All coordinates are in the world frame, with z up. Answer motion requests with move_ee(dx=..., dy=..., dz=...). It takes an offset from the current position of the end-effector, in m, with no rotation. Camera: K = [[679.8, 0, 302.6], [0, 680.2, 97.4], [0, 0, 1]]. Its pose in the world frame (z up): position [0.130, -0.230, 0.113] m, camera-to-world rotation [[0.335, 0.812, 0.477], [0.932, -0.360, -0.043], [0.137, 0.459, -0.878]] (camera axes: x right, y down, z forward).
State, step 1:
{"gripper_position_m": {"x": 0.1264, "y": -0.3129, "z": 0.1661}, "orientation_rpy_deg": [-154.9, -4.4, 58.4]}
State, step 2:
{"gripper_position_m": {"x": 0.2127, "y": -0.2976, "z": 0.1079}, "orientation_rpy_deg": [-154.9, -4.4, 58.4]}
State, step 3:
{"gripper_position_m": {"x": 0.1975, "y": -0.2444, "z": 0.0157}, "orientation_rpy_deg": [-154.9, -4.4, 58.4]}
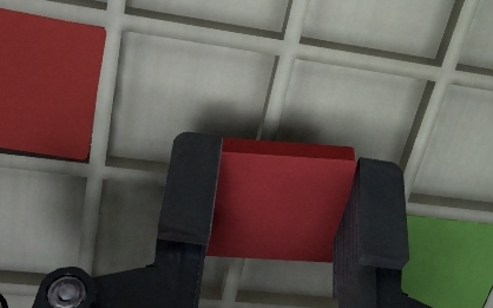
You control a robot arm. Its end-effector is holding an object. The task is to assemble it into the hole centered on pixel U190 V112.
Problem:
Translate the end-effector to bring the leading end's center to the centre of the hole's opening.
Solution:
move_ee(dx=-0.0181, dy=-0.0080, dz=-0.0070)
